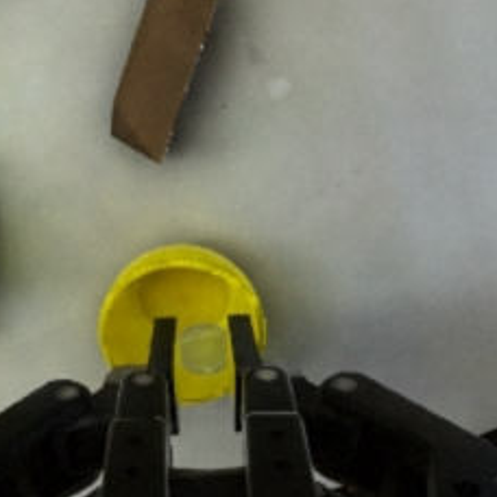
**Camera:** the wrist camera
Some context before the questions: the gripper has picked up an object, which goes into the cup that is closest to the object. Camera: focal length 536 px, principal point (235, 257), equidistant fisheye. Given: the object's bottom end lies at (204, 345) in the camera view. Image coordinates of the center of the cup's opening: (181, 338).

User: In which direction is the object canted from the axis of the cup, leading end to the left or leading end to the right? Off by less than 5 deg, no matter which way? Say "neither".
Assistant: neither
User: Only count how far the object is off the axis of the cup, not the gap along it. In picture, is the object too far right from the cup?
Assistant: Yes
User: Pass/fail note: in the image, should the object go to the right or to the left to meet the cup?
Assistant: To the left
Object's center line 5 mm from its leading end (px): (204, 354)
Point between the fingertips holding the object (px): (204, 343)
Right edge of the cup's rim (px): (259, 339)
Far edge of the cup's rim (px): (182, 400)
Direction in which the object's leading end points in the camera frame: [-0.07, -0.44, 0.89]
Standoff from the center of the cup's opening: 3.6 mm
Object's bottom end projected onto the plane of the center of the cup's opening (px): (204, 339)
